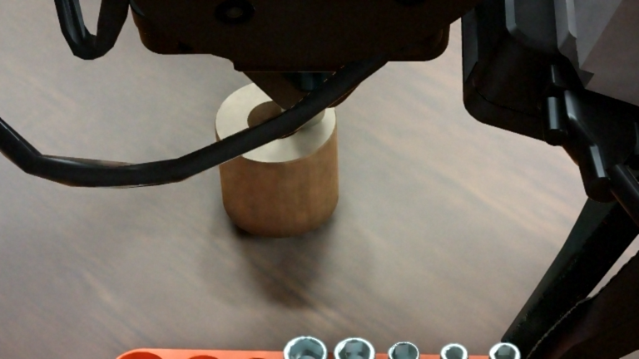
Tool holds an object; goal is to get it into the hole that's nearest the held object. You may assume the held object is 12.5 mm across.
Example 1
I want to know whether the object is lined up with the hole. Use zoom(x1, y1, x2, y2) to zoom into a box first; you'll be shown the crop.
zoom(210, 10, 420, 220)
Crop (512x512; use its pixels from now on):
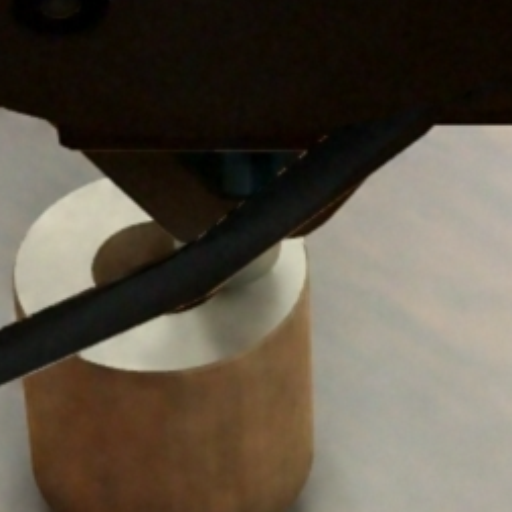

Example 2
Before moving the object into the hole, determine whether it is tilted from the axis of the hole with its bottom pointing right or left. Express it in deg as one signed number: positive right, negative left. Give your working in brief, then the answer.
Bottom at [227, 243]
10 mm back along its center line: [234, 196]
If it were straight, that would be at [224, 180]
The difference has a component of 9.2 px right
At about 8.78 px/mm, that's 9.2 / 8.78 = 1.0 mm
Its top leans asin(1.0 / 10) = 6° that way, so its bottom points left
Answer: -6

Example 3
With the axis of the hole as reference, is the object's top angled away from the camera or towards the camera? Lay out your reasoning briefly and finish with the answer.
Bottom at [227, 243]
10 mm back along its center line: [234, 196]
If it were straight, that would be at [224, 180]
The difference has a component of 14.0 px towards the camera
At about 5.97 px/mm, that's 14.0 / 5.97 = 2.3 mm
Its top leans asin(2.3 / 10) = 13° that way, so its bottom points away from the camera
Answer: towards

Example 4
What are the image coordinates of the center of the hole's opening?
[160, 267]

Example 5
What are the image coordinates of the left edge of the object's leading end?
[173, 244]

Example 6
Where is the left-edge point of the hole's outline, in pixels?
[91, 271]

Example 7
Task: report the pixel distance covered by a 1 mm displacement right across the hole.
8.6

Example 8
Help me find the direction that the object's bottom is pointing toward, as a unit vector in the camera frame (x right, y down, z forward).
[-0.09, 0.51, 0.86]

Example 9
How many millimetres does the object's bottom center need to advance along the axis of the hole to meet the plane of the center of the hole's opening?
3.3 mm

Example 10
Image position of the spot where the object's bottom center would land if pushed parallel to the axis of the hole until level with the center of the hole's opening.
[228, 264]

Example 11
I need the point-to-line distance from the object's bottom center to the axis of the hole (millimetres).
7.9
